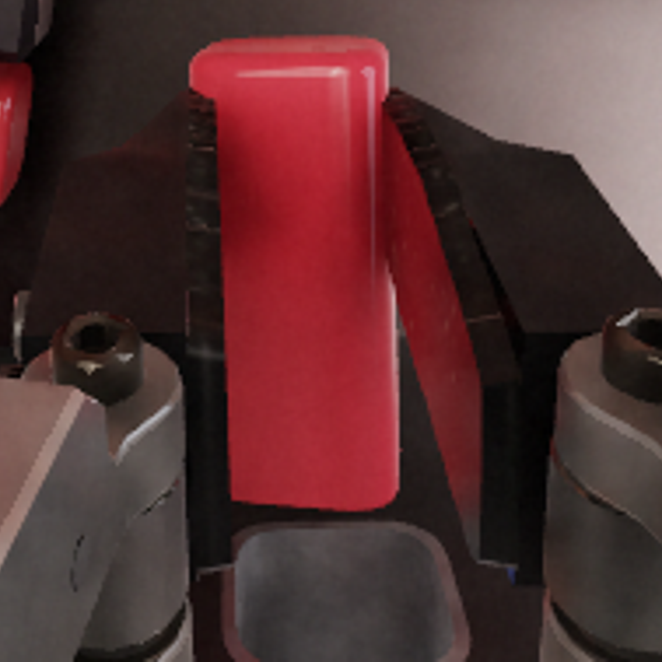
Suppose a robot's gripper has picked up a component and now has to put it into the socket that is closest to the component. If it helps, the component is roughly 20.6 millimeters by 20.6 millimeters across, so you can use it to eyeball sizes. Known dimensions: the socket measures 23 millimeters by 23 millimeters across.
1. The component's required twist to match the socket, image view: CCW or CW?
CCW

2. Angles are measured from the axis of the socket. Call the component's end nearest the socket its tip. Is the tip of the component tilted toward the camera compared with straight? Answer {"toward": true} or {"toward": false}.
{"toward": true}

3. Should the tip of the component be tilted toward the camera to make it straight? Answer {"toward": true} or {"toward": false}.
{"toward": false}

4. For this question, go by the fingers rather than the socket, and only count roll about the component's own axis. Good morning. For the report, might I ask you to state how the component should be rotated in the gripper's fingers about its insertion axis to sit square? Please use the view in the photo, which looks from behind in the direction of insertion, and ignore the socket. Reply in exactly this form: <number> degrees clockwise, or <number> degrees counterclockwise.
10 degrees counterclockwise

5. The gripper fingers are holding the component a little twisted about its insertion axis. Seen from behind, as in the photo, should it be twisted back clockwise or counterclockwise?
Counterclockwise

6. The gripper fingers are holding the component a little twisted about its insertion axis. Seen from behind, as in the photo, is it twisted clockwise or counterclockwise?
Clockwise

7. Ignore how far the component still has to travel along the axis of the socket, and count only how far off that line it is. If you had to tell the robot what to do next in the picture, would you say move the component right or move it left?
I'd say move it right.

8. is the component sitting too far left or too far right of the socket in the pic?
too far left

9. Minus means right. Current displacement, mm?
3.3 mm
